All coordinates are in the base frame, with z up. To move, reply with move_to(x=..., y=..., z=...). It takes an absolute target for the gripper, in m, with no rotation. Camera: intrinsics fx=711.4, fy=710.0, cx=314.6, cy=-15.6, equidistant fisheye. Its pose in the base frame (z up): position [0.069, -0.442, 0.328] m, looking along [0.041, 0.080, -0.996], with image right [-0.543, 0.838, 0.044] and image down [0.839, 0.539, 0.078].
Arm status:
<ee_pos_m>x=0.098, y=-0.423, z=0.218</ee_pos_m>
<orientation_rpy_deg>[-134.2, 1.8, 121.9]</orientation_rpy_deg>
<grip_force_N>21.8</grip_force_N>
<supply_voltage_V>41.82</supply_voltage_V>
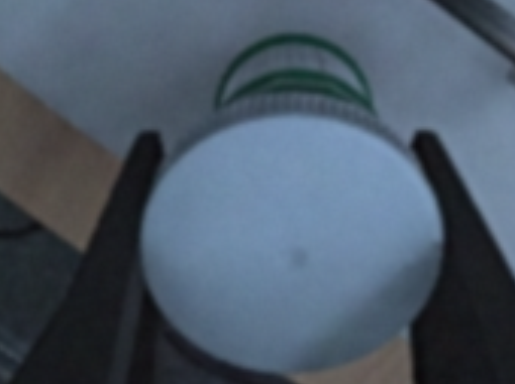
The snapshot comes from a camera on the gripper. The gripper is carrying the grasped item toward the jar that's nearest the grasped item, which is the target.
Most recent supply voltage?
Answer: 41.82 V

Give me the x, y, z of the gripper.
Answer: x=0.098, y=-0.423, z=0.218

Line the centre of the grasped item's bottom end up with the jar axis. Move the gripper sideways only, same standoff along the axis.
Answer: move_to(x=0.099, y=-0.420, z=0.218)

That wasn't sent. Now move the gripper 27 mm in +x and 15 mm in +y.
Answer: move_to(x=0.125, y=-0.408, z=0.218)
